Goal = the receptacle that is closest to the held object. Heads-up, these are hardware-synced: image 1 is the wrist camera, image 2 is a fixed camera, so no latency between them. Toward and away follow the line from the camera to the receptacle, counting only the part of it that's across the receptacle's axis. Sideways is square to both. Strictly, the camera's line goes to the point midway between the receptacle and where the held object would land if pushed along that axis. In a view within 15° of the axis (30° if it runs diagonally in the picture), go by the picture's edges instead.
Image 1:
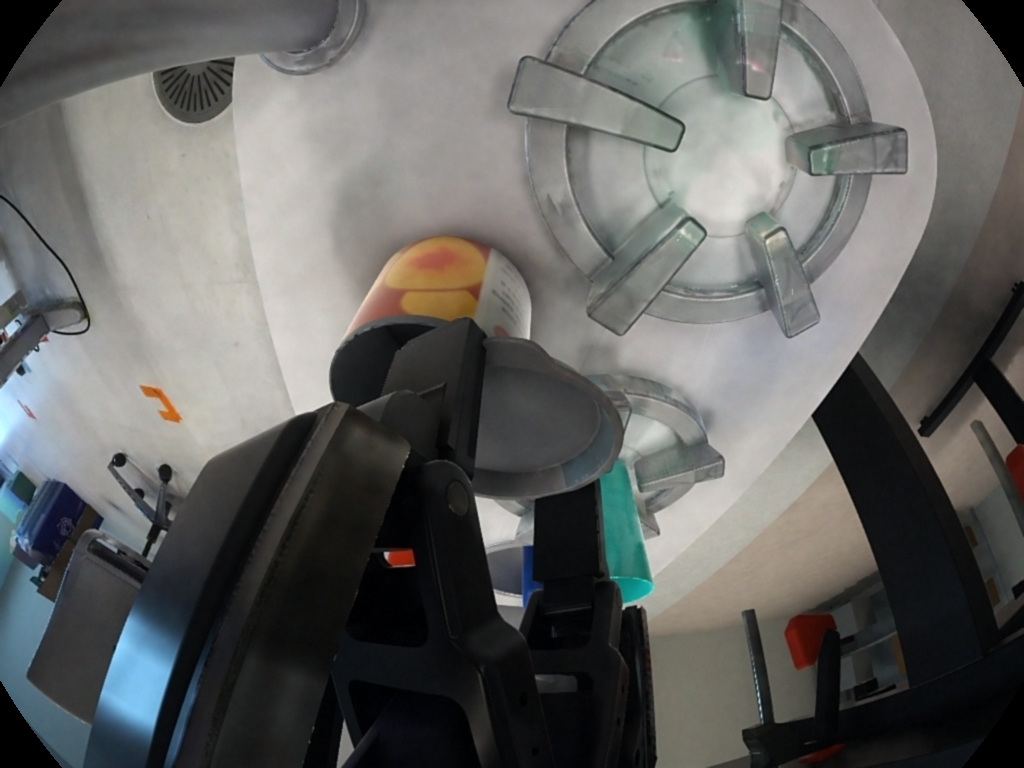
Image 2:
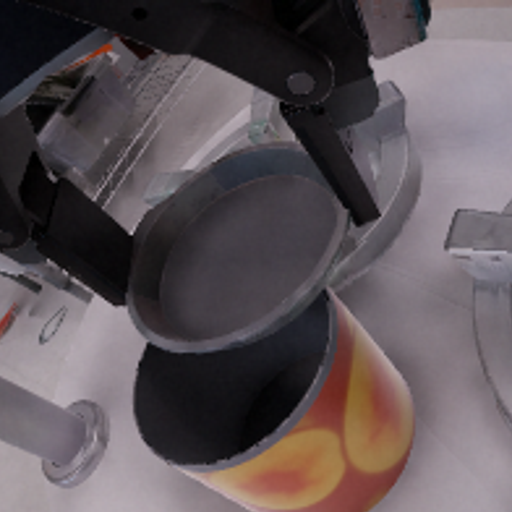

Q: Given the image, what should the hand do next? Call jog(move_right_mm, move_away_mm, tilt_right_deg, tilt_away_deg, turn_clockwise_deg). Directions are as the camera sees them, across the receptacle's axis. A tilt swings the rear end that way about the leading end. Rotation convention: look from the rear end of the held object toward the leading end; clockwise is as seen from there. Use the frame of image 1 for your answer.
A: jog(-24.6, 7.4, 0, -4, 0)
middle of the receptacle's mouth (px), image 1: x=423, y=405
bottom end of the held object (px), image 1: x=504, y=419
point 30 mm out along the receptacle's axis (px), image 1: x=401, y=486
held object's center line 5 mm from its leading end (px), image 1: x=503, y=433
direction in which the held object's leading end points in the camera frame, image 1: [0.06, -0.73, 0.68]
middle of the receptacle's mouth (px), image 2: x=221, y=352
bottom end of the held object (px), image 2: x=245, y=255
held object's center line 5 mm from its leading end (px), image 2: x=235, y=245
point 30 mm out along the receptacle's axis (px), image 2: x=141, y=290
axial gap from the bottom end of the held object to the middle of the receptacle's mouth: 6.4 mm
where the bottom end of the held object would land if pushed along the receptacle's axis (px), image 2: x=259, y=269
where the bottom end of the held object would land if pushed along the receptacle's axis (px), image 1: x=505, y=403
